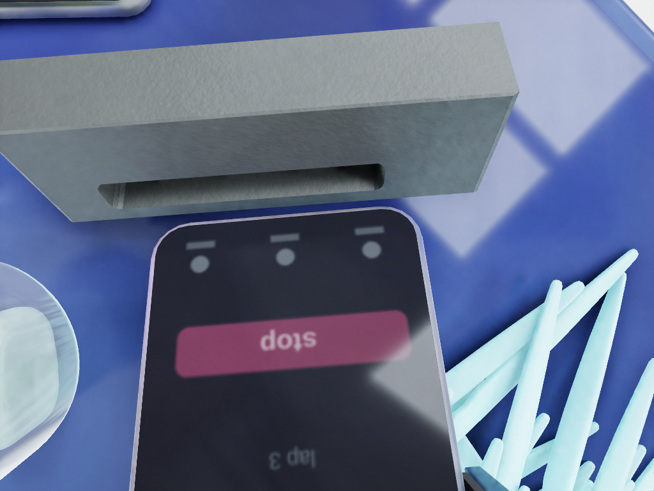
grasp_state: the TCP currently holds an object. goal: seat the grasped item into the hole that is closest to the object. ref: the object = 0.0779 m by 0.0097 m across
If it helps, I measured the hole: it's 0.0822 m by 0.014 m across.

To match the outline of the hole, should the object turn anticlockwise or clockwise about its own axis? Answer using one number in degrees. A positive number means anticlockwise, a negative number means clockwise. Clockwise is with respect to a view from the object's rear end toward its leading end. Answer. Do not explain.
-1
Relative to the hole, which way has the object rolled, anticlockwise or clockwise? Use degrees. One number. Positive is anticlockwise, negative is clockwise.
1
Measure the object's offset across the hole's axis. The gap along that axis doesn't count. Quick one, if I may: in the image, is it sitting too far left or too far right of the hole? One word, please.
right
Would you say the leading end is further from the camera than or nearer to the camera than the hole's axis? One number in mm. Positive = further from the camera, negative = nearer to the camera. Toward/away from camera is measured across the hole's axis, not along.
6.3
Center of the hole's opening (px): (243, 187)
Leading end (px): (286, 219)
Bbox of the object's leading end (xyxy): [174, 203, 396, 234]
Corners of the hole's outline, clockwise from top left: (93, 185), (386, 162), (383, 189), (113, 209)
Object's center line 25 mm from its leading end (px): (288, 298)
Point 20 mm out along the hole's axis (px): (243, 249)
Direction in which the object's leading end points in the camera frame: [-0.07, -0.89, 0.44]
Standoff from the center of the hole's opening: 7.3 mm
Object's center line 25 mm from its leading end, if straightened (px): (288, 298)
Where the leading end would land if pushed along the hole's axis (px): (285, 198)
